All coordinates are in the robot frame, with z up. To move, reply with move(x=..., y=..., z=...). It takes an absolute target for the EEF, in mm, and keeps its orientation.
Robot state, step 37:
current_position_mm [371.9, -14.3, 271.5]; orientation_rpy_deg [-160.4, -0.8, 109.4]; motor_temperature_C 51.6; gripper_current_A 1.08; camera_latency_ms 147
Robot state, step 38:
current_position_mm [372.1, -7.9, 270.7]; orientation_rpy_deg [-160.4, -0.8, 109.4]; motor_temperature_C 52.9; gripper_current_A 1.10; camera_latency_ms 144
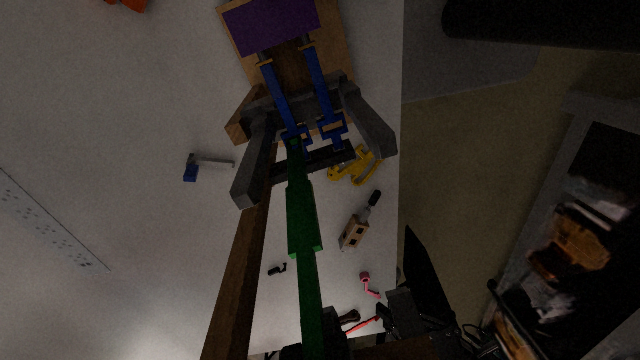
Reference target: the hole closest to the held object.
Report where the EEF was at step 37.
[371.9, -14.3, 271.5]
